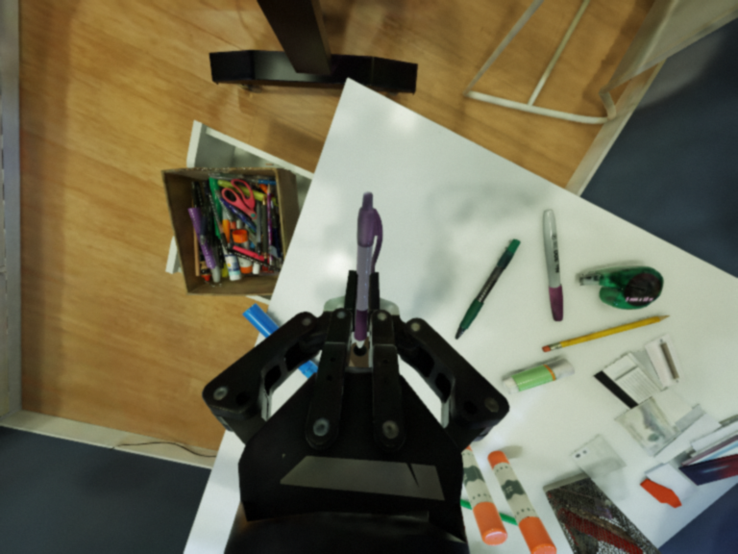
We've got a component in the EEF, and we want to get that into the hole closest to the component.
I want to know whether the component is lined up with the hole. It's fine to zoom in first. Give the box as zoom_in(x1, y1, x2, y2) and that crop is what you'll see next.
zoom_in(300, 300, 400, 400)
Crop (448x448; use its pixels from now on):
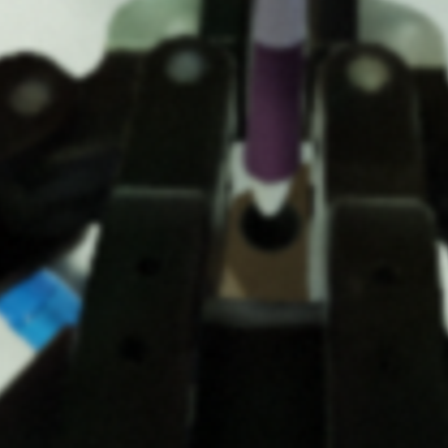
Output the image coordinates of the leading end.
(269, 206)
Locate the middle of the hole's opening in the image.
(270, 224)
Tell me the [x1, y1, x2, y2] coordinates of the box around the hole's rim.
[242, 199, 298, 249]
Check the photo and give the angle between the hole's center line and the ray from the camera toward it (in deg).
32°
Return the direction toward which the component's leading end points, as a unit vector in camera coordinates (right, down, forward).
[-0.06, 0.77, 0.64]
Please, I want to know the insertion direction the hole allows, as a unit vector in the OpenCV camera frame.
[-0.05, 0.75, 0.66]
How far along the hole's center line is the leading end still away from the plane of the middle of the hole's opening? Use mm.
15.1 mm
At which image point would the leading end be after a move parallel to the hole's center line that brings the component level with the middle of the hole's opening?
(267, 245)
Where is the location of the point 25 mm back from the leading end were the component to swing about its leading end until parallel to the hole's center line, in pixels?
(272, 133)
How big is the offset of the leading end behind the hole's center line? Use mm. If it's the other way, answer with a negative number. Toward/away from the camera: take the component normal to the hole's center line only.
-5.2
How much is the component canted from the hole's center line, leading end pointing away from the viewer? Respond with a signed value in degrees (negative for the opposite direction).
-2
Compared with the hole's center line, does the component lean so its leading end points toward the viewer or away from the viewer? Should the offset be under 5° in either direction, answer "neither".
neither
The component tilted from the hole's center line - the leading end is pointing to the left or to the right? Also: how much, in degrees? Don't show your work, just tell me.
0°
